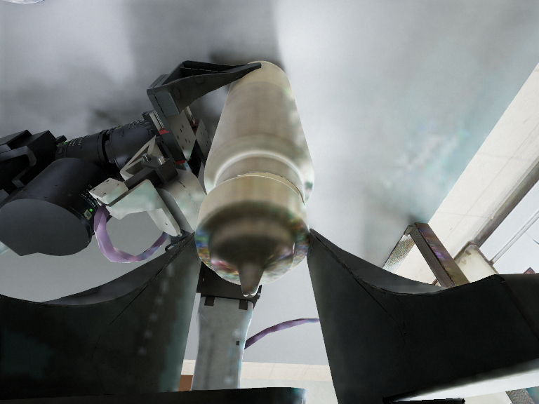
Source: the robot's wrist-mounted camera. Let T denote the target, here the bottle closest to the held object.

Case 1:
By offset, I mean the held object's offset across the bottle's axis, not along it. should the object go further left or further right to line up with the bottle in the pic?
further right

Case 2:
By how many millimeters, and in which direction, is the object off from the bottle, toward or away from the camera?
2.6 mm away from the camera

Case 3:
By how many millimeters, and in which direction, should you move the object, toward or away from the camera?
2.6 mm toward the camera
